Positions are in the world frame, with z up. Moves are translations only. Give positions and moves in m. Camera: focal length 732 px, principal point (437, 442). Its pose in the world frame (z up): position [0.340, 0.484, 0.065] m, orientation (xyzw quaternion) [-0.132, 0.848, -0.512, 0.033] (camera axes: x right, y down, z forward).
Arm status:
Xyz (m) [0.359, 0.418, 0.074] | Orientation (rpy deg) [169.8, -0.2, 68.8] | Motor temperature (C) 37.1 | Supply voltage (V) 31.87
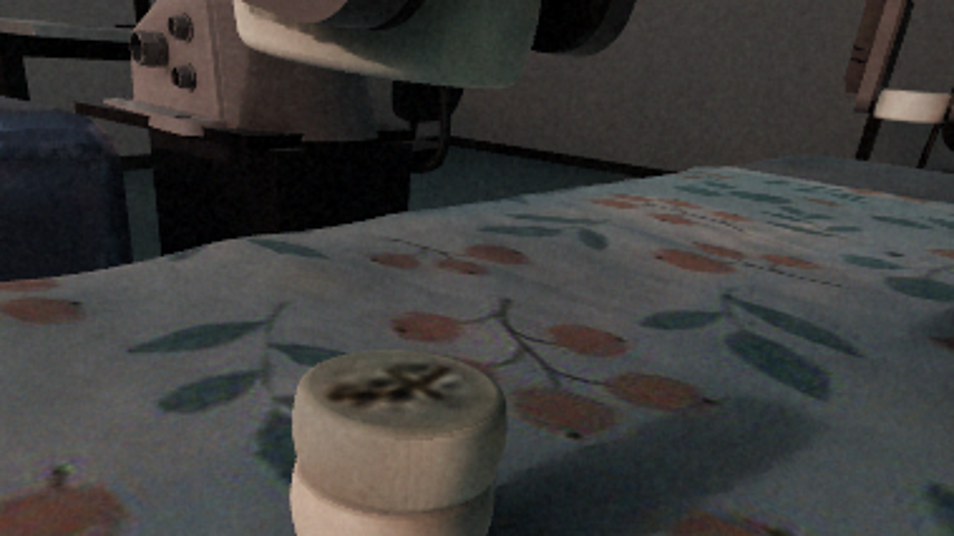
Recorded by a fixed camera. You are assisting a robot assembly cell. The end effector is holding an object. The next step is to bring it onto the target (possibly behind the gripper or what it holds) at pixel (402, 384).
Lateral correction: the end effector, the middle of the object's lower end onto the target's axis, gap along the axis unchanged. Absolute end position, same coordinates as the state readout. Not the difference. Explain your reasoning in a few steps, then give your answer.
Now at [0.359, 0.418, 0.074]
Move by [-0.002, -0.007, 0.000]
x: 0.359 - 0.002 = 0.357
y: 0.418 - 0.007 = 0.411
z: 0.074 + 0.000 = 0.074
So: [0.357, 0.411, 0.074]

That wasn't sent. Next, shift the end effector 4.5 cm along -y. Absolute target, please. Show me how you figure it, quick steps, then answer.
Now at [0.359, 0.418, 0.074]
Move by [0.000, -0.045, 0.000]
x: 0.359 + 0.000 = 0.359
y: 0.418 - 0.045 = 0.373
z: 0.074 + 0.000 = 0.074
So: [0.359, 0.373, 0.074]
